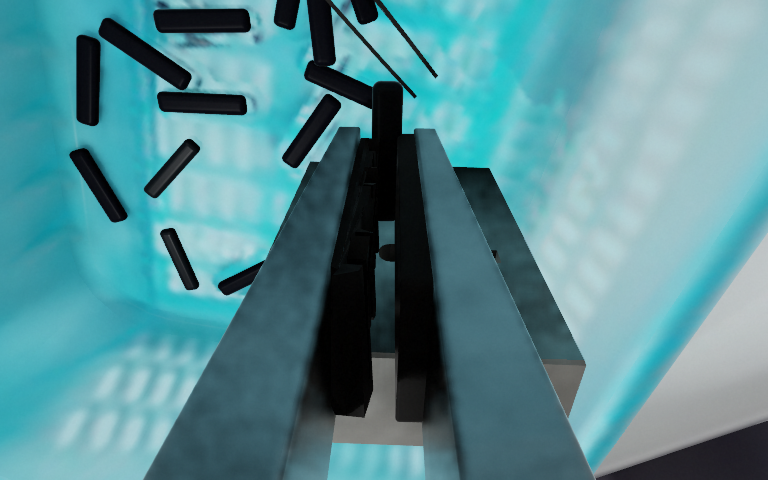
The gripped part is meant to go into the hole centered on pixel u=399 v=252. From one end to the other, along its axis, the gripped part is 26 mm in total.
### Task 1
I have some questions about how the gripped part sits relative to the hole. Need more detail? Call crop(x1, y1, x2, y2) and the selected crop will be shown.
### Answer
crop(240, 40, 580, 380)
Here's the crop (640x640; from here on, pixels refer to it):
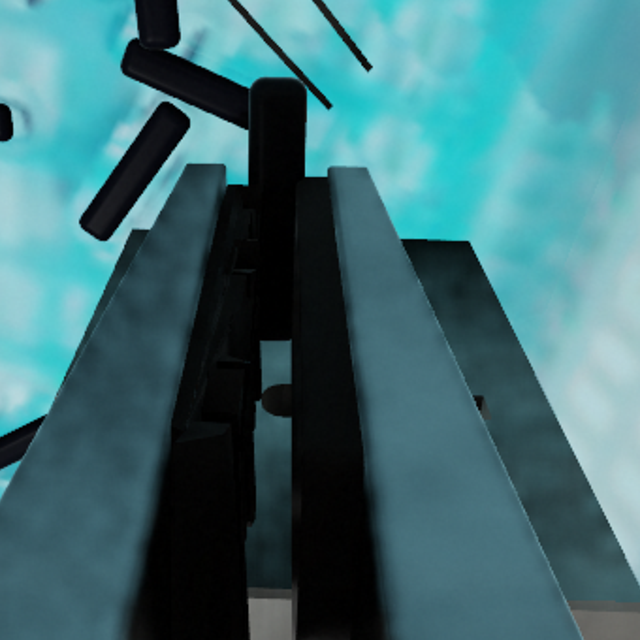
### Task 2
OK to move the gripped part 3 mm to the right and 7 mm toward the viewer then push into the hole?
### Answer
Not yet. That move goes the wrong way. Move the gripped part 3 mm to the right and 7 mm away from the viewer. Then guide it straight in.
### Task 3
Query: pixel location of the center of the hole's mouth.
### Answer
(300, 400)
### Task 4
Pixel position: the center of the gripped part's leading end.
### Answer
(273, 338)
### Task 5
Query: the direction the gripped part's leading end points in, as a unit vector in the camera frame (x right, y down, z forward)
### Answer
[-0.02, 0.86, 0.50]
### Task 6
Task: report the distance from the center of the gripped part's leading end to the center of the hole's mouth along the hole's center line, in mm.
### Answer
12
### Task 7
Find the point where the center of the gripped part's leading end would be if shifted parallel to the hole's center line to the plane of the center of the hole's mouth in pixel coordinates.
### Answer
(269, 433)
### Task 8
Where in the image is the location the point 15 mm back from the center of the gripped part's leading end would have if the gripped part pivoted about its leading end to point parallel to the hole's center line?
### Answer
(278, 198)
